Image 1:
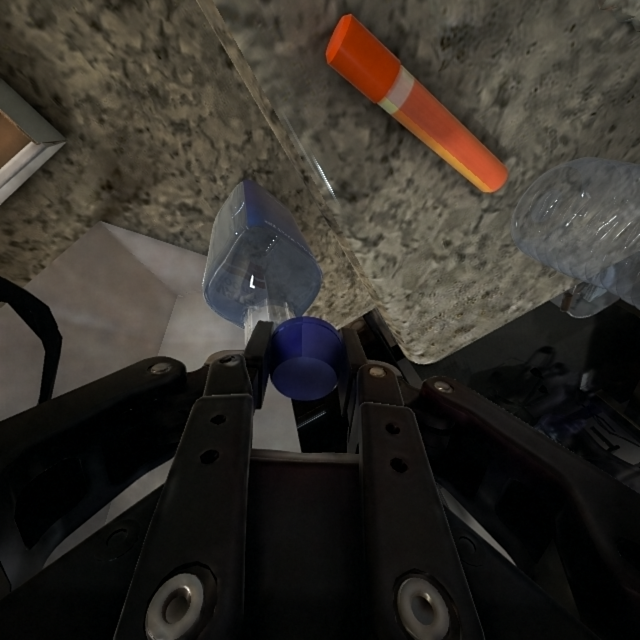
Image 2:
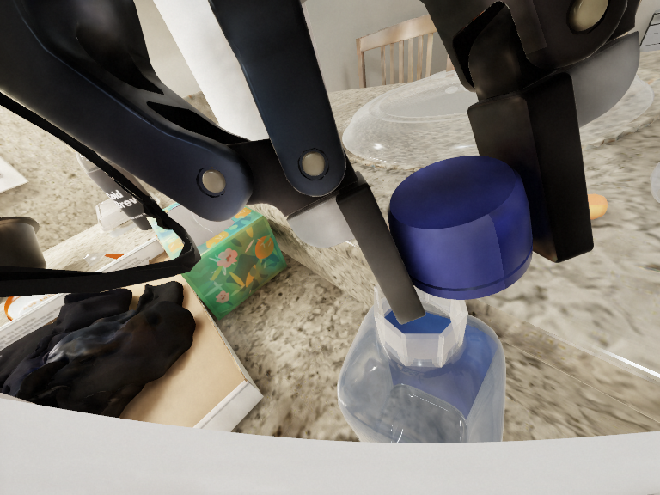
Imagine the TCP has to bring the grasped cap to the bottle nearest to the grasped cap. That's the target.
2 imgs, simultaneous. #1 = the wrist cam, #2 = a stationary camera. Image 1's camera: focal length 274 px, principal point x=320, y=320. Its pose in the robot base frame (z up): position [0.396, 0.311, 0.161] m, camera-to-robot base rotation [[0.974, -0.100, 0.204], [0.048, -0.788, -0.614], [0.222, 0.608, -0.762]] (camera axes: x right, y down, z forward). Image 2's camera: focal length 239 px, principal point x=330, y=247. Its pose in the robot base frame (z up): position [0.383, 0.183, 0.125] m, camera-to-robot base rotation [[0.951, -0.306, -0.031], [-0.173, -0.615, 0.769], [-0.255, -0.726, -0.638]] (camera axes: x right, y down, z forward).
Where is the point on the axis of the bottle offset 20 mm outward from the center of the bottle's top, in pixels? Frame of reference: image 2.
x=414, y=248

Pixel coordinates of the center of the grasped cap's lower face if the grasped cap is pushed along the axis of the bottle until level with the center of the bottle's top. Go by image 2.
x=455, y=273

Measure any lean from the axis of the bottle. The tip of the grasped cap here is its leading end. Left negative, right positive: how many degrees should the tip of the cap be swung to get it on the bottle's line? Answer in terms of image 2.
-11°

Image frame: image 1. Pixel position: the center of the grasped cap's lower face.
x=306, y=343

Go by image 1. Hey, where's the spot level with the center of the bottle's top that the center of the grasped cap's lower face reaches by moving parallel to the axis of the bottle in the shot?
x=302, y=330

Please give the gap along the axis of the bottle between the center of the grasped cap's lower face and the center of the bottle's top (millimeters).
9.0 mm

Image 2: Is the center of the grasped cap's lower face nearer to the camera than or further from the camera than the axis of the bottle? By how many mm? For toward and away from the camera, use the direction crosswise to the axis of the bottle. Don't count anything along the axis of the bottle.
Further, 10.9 mm

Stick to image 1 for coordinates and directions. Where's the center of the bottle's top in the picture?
x=273, y=341

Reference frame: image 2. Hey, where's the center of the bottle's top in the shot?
x=416, y=298

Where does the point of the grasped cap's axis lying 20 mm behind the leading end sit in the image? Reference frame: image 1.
x=304, y=377

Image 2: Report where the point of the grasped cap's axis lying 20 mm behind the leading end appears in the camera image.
x=445, y=194

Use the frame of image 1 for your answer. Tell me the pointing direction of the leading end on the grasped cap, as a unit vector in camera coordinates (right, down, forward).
[-0.01, -0.60, 0.80]

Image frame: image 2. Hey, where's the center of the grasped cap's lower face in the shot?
x=457, y=251

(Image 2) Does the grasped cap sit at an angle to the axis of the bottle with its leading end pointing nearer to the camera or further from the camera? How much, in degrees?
Further, 5°

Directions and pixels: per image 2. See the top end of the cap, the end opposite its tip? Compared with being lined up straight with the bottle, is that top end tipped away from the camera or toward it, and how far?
Toward the camera, 5 degrees.

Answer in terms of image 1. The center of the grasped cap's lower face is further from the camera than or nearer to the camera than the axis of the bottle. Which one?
Nearer

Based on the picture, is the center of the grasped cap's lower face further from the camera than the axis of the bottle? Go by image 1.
No
